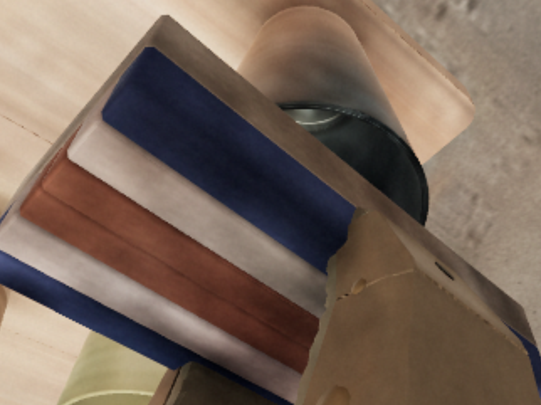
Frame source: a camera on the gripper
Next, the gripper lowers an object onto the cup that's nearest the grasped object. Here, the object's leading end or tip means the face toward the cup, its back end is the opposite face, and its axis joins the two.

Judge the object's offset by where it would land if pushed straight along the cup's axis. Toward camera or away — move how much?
5.9 mm away from the camera.

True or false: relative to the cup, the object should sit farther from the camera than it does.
True

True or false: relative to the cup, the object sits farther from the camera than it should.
False

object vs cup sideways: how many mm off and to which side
1.5 mm, left
